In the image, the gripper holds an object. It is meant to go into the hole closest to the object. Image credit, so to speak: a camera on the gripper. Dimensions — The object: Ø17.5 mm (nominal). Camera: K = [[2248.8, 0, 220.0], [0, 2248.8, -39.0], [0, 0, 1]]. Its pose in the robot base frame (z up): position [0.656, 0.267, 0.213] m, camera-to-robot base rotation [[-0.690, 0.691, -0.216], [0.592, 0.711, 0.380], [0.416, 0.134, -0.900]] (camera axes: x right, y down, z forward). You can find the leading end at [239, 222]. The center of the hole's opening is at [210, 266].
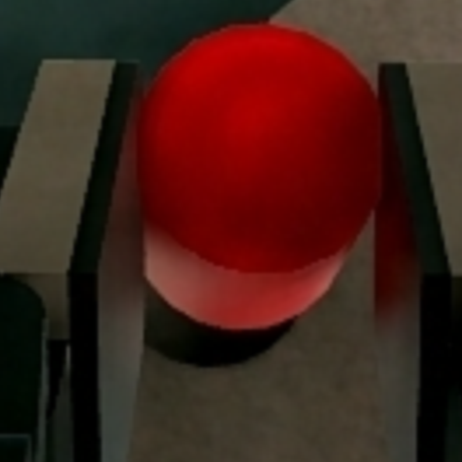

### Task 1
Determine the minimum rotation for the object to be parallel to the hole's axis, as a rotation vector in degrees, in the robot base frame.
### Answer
[3, 2, 1]
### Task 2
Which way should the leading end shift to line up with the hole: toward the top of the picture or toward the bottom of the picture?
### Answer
Up
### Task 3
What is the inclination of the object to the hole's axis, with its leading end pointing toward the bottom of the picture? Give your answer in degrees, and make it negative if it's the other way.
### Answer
-1
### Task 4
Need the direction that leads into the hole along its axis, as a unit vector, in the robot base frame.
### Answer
[0.00, 0.59, -0.81]
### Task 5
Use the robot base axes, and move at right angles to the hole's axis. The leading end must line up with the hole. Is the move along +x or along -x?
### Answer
+x
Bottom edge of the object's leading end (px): [239, 333]
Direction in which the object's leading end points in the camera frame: [-0.05, 0.30, 0.95]
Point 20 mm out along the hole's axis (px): [205, 221]
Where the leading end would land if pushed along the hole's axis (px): [241, 276]
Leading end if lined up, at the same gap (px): [204, 211]
